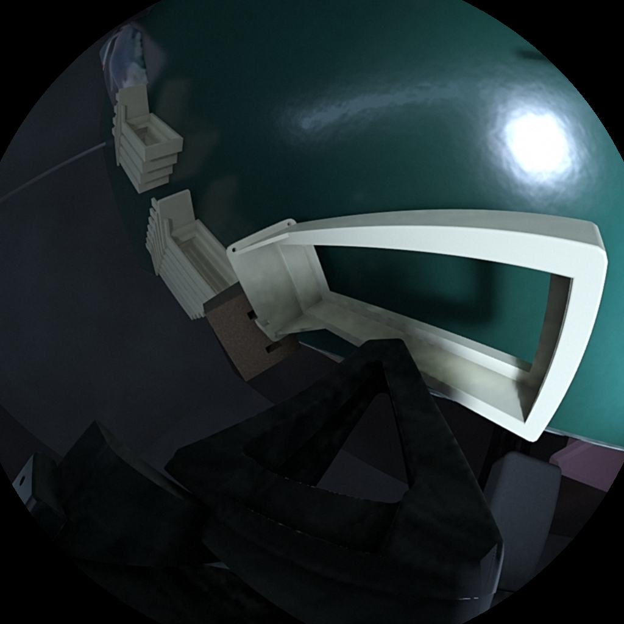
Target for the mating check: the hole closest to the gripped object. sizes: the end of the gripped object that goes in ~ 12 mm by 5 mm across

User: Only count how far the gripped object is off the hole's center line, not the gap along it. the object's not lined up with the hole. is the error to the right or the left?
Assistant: to the right

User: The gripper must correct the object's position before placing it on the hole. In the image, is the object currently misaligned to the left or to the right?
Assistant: To the right

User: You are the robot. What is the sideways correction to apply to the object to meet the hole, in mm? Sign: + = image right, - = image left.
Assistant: -3.1 mm

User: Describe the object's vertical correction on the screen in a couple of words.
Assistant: Move it up
